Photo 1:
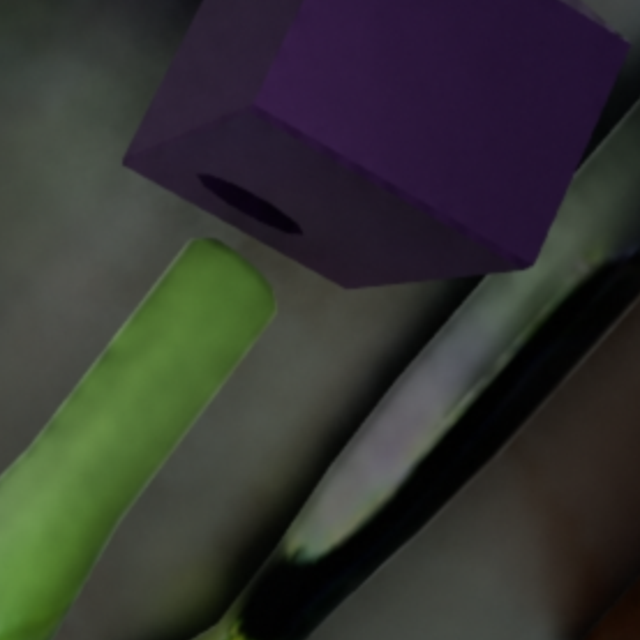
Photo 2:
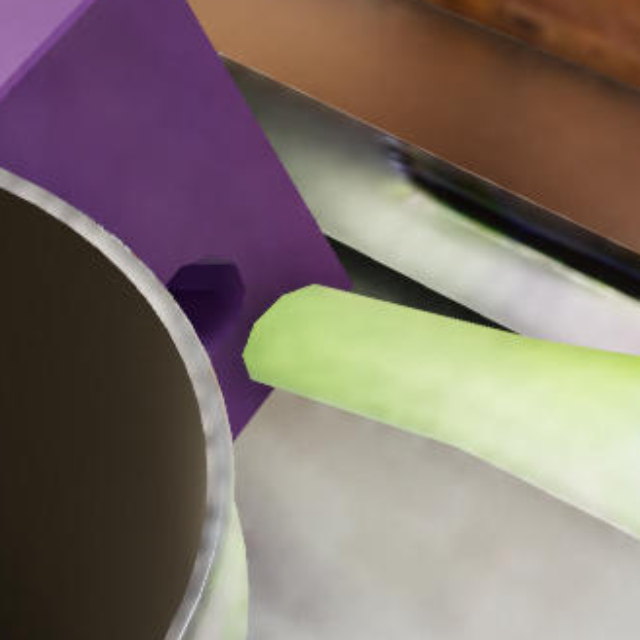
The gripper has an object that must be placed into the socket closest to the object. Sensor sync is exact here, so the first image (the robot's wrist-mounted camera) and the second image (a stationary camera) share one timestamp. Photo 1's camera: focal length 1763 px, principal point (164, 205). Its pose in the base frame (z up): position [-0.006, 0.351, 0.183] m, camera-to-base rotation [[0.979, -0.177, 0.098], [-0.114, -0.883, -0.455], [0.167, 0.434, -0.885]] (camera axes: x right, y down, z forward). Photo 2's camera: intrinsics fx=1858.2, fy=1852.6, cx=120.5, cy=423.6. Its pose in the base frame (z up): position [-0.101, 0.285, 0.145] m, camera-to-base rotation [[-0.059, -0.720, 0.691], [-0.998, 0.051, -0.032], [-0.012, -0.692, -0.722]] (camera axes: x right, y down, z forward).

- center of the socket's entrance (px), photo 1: (250, 204)
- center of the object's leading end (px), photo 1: (245, 260)
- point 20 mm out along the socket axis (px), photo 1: (160, 390)
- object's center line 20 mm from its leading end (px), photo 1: (123, 420)
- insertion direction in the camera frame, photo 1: [0.43, -0.88, 0.21]
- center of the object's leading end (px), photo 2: (280, 330)
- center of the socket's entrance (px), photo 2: (198, 310)
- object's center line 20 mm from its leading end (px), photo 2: (436, 376)
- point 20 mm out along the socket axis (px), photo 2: (370, 313)
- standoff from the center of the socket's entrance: 3.8 mm
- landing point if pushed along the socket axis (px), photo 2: (250, 330)
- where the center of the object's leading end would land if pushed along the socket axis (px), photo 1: (262, 226)
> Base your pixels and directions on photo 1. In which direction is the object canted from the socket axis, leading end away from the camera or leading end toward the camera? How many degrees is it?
1° away
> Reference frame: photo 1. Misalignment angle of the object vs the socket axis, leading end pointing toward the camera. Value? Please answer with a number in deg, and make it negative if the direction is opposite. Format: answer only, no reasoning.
-1
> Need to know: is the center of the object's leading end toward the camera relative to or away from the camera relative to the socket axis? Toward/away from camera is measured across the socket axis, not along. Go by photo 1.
away
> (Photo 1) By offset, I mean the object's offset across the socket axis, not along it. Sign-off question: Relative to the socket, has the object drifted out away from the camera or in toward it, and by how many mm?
Out away from the camera, 6.5 mm
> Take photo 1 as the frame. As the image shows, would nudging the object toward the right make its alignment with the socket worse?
Yes
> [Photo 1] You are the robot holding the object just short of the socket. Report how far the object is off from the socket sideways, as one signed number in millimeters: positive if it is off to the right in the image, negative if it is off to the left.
+2.0 mm
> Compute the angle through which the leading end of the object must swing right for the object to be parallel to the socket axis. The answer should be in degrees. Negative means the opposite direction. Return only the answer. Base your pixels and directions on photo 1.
-12
